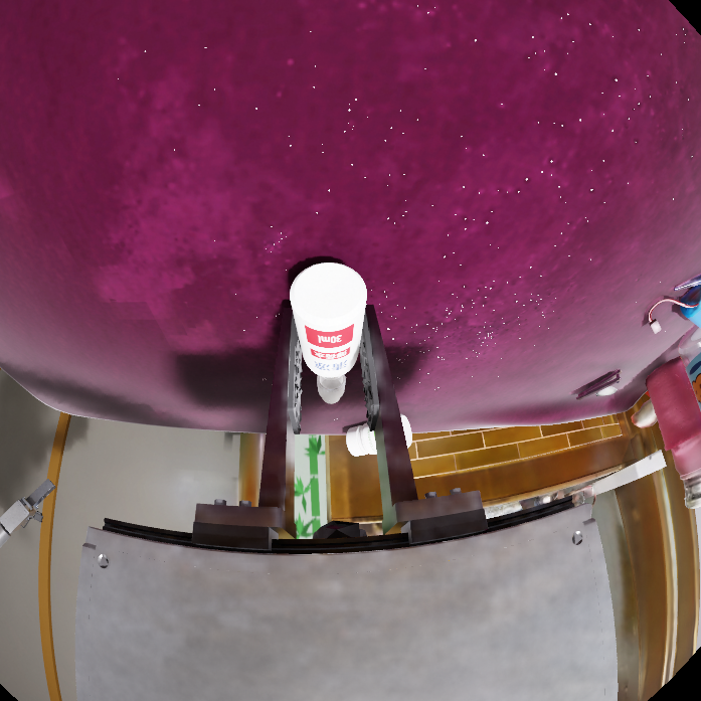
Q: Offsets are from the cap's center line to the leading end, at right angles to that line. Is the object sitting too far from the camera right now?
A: No
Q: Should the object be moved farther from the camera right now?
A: Yes
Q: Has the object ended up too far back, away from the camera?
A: No
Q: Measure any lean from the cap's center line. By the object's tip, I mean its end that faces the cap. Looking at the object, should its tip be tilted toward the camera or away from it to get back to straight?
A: toward
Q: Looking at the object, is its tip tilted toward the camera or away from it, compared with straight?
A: away
